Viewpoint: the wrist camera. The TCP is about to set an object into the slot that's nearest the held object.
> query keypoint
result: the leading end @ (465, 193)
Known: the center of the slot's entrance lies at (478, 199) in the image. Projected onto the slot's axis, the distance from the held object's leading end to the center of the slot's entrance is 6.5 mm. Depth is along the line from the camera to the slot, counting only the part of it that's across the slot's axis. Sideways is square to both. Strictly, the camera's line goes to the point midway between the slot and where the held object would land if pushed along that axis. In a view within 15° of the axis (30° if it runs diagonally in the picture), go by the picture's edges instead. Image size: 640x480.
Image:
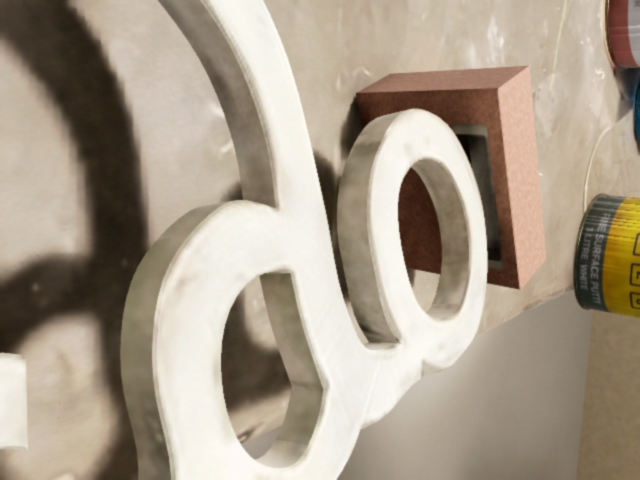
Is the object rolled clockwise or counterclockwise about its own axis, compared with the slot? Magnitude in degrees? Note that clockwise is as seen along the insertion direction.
counterclockwise, 10 deg
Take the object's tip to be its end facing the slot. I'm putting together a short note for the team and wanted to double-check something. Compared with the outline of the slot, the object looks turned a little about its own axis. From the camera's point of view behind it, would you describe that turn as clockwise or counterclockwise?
Counterclockwise
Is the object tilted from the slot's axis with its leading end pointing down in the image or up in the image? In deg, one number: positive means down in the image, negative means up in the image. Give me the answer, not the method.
0
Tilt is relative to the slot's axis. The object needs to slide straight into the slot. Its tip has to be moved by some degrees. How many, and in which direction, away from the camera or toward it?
9 degrees, toward the camera.
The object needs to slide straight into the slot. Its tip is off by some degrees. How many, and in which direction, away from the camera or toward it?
9 degrees, away from the camera.
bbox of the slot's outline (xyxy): [454, 134, 501, 261]
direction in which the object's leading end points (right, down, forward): [0.56, -0.40, 0.72]
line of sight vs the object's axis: 31 deg
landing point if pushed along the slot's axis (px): (472, 187)
